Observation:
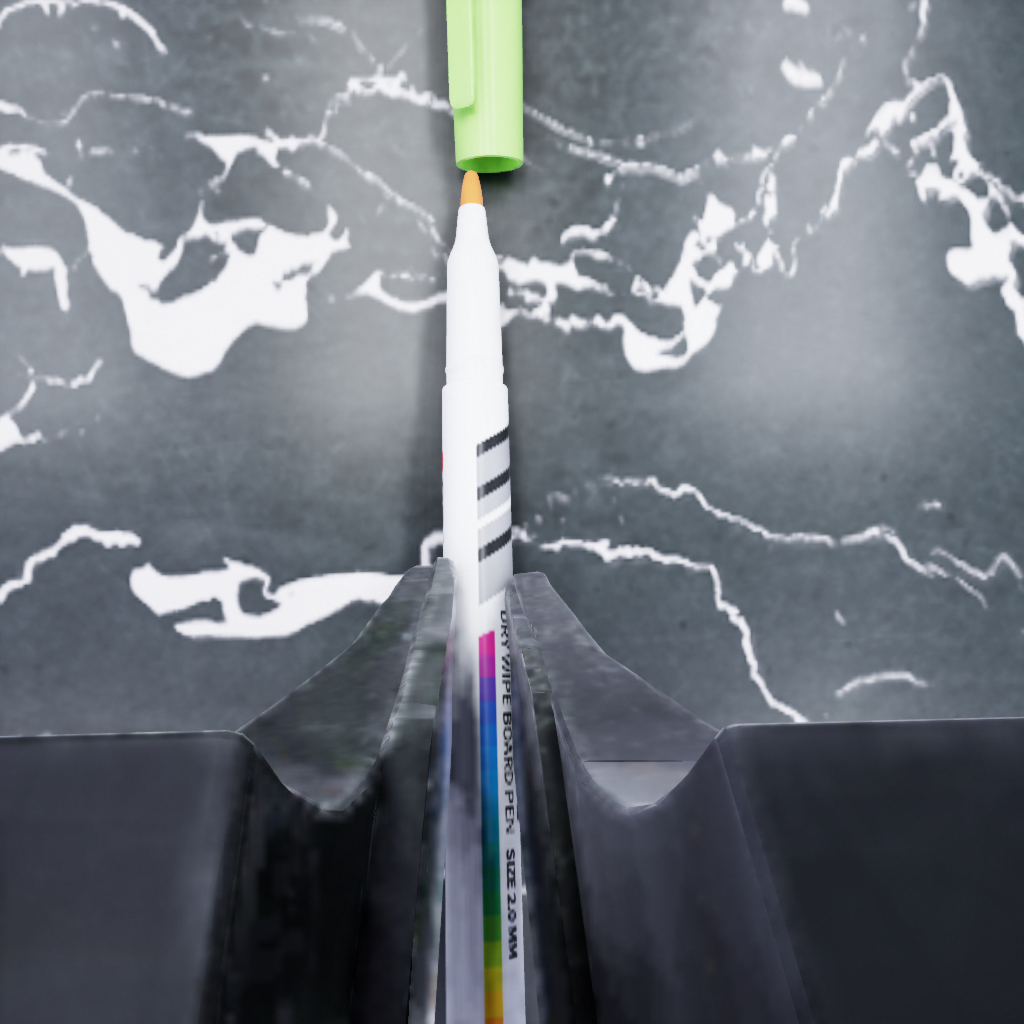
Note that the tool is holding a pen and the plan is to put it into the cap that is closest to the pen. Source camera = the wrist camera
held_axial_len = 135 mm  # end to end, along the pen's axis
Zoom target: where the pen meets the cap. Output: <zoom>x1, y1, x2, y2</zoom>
<zoom>370, 120, 610, 360</zoom>
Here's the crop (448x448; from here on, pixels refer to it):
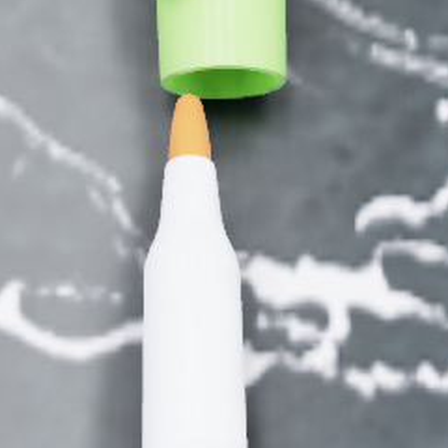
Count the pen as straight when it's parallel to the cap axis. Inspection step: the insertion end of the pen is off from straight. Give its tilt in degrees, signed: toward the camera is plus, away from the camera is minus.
-16°
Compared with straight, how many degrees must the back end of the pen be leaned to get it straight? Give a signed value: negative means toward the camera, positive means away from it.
+16°
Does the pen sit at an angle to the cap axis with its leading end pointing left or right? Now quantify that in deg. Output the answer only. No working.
0°
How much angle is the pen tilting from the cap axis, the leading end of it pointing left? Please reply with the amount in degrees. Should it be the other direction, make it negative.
0
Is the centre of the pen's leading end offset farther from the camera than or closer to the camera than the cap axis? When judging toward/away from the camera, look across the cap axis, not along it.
Closer
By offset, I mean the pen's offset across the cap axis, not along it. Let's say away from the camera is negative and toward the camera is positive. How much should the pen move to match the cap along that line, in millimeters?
-3.1 mm
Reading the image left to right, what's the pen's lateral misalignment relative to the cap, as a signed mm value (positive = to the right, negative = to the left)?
-3.0 mm
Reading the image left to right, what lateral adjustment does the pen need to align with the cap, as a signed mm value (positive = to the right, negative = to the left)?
+3.0 mm
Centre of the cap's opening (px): (223, 83)
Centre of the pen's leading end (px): (188, 96)
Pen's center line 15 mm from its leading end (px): (191, 261)
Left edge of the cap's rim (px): (168, 84)
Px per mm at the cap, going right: 11.6
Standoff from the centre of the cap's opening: 1.8 mm
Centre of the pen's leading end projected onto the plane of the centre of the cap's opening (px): (188, 74)
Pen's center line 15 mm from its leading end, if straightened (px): (194, 276)
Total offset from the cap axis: 4.3 mm
